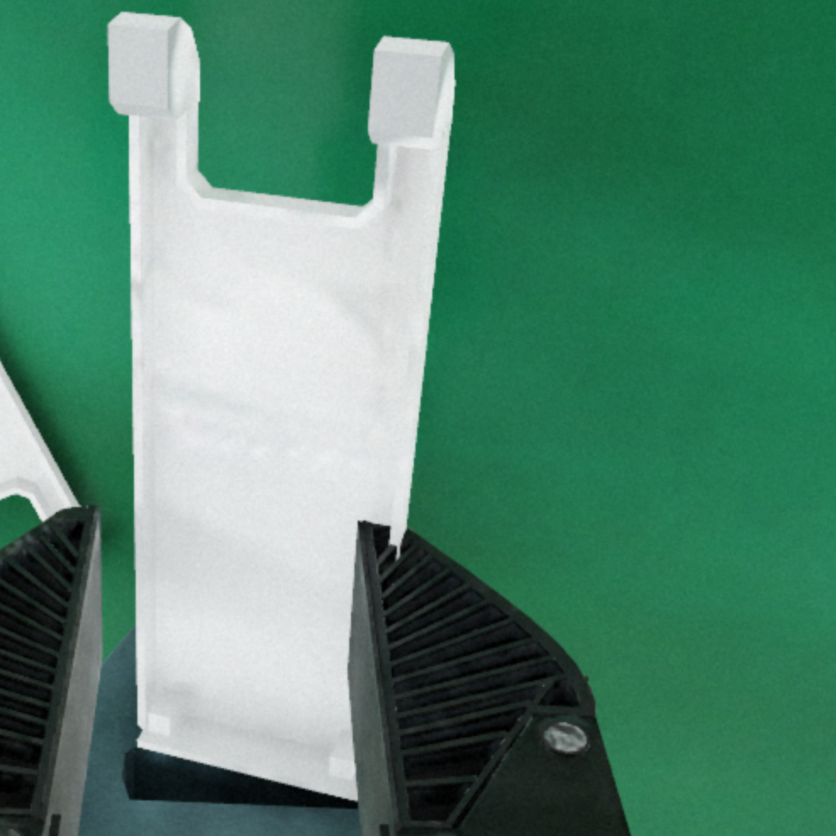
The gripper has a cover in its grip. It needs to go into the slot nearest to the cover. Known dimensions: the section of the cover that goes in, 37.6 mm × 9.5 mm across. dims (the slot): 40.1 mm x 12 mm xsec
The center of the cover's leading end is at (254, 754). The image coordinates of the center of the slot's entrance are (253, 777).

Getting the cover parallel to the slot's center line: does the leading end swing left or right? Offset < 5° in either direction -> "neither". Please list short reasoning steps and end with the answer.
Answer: Leading end at (254, 754)
50 mm back along its center line: (266, 469)
If it were straight, that would be at (265, 469)
The difference has a component of 0.8 px right
At about 7.52 px/mm, that's 0.8 / 7.52 = 0.1 mm
Its tail end leans asin(0.1 / 50) = 0° that way
So: neither
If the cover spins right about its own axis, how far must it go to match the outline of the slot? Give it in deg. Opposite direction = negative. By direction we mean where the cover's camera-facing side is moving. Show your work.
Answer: Across its leading end, its midline runs from (139, 726) to (374, 783)
Matched to the slot, that would run from (131, 749) to (377, 759)
So it's rolled about 17° left
So: 17
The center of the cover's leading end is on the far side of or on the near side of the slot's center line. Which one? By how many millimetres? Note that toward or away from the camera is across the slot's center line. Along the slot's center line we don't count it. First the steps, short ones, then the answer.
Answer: Leading end at (254, 754), slot at (253, 777)
Gap along the axis ≈ 3.3 mm
Pushed straight in, it lands at (253, 770)
Its miss has a component of 7.3 px to the far side
Scale that way ≈ 4.41 px/mm
Offset = 7.3 / 4.41 = 1.7 mm
So: Far side, 1.7 mm
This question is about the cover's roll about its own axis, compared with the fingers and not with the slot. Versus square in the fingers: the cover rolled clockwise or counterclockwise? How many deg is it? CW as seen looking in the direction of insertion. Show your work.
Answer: Across its leading end, its midline runs from (139, 726) to (374, 783)
Square in the fingers, that would run from (131, 750) to (377, 758)
So it's rolled about 18° clockwise
So: Clockwise, 18°
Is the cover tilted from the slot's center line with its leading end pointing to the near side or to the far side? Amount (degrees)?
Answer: 0°
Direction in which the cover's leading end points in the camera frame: [-0.01, 0.83, 0.55]
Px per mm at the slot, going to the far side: 4.4
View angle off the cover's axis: 49°
